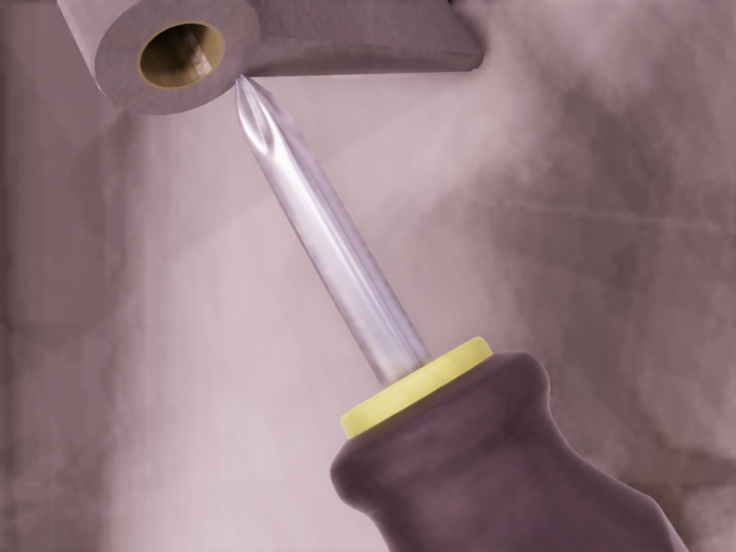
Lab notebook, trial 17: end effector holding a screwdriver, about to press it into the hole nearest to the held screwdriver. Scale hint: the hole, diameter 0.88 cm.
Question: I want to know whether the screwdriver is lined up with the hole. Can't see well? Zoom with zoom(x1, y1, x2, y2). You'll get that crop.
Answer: zoom(90, 0, 410, 320)
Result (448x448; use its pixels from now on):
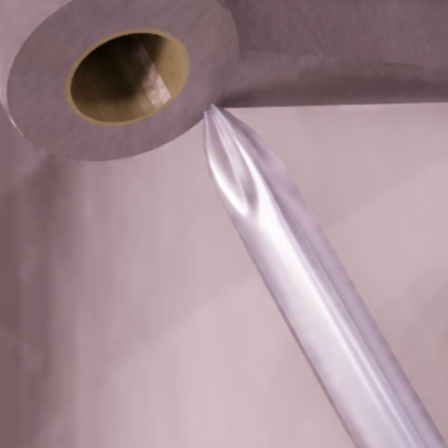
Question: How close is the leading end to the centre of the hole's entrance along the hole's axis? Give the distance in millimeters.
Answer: 0.8 mm
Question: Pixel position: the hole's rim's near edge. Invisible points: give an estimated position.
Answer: (106, 41)
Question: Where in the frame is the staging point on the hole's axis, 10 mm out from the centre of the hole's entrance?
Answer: (185, 184)
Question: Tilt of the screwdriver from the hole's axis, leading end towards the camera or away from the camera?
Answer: Towards
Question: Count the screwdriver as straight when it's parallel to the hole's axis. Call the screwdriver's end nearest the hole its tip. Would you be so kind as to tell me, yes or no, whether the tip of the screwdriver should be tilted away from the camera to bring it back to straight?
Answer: Yes
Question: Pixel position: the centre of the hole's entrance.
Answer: (129, 79)
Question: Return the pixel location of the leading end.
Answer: (212, 110)
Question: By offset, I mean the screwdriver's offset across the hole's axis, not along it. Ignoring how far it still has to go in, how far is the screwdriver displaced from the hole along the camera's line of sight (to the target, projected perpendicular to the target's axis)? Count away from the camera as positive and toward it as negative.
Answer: +6.6 mm
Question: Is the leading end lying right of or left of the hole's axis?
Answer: Right
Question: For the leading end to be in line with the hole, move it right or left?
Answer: Left
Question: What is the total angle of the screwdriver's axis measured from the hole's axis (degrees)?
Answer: 3 degrees
